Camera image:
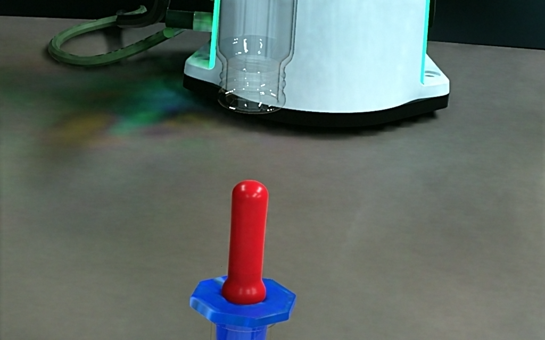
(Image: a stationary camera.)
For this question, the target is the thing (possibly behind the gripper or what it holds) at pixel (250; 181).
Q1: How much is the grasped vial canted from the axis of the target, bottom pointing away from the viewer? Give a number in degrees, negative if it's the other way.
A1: +3.4

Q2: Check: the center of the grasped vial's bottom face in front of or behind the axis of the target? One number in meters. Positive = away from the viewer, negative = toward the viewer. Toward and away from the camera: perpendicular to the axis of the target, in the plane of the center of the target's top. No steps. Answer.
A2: +0.0029

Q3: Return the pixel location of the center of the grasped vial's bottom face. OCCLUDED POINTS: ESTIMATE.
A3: (251, 102)

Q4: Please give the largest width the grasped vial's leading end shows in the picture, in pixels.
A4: 68

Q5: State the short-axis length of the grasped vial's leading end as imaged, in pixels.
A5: 24

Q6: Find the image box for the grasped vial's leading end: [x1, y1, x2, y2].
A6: [217, 90, 285, 114]

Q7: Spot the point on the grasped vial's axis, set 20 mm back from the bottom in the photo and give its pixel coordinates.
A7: (254, 47)

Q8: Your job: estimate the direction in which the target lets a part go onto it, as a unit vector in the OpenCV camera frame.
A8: [-0.07, 0.94, 0.34]

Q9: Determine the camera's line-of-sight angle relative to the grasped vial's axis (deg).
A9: 69.3

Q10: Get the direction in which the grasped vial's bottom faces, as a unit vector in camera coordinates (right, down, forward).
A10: [-0.06, 0.92, 0.39]

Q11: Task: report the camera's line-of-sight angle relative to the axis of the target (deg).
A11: 69.8

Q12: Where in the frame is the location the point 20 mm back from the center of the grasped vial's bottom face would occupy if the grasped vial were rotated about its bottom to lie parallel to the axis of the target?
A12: (255, 46)

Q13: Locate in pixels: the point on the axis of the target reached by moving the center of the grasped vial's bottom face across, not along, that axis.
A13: (255, 105)

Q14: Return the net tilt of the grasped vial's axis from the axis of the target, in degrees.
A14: 3.4

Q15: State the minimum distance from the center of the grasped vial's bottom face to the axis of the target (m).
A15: 0.0033
